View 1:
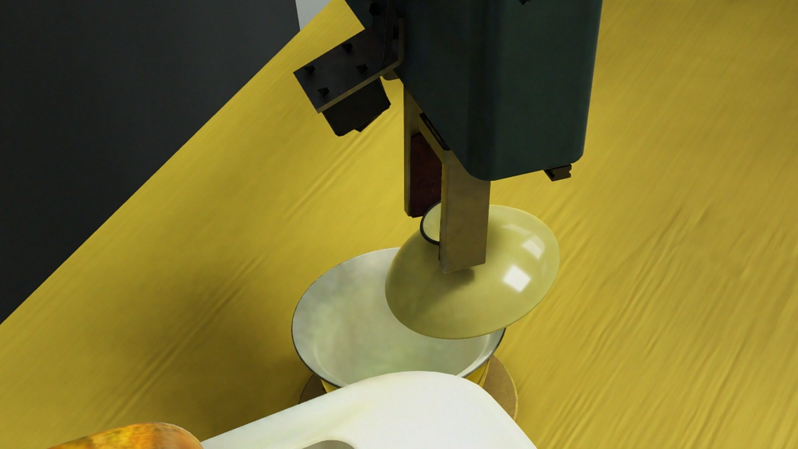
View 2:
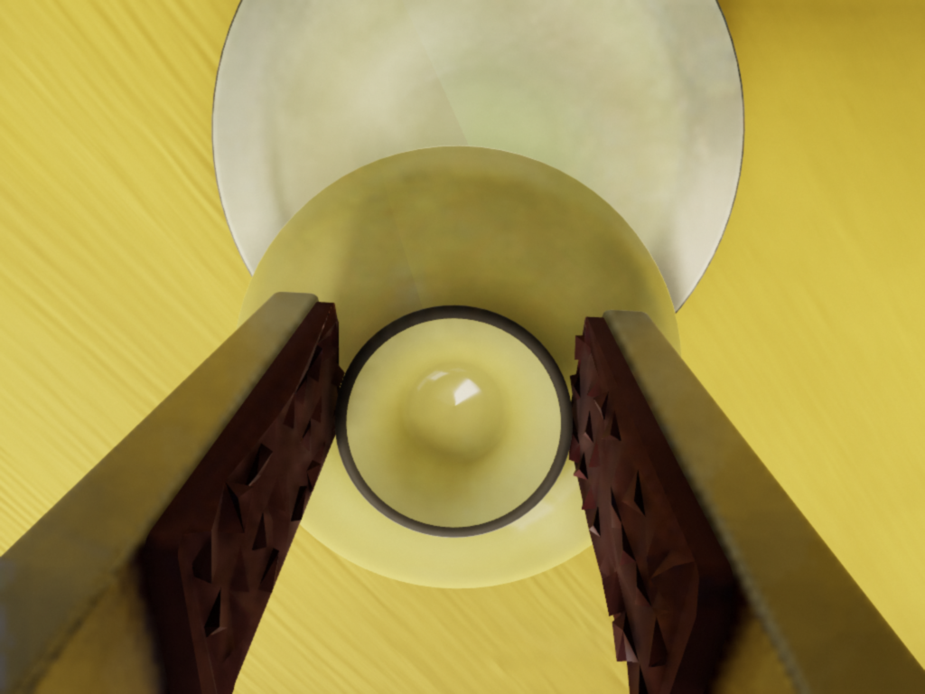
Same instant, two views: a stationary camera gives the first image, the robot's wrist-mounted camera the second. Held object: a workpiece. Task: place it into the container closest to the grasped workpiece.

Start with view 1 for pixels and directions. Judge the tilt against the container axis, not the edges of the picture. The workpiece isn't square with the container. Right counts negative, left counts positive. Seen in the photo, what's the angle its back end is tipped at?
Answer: 11°
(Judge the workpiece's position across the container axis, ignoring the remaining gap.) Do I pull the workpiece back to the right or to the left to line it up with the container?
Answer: left
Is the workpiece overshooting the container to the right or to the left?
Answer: right
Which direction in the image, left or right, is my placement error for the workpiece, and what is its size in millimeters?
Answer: Right, 32.1 mm
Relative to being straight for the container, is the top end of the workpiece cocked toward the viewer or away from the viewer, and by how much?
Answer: Toward the viewer, 3°
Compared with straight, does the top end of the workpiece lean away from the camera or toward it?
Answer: toward
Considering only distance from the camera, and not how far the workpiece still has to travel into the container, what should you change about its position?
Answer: Move it closer to the camera
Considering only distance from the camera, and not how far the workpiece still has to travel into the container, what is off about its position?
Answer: It is too far from the camera
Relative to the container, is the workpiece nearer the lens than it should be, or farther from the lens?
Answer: Farther
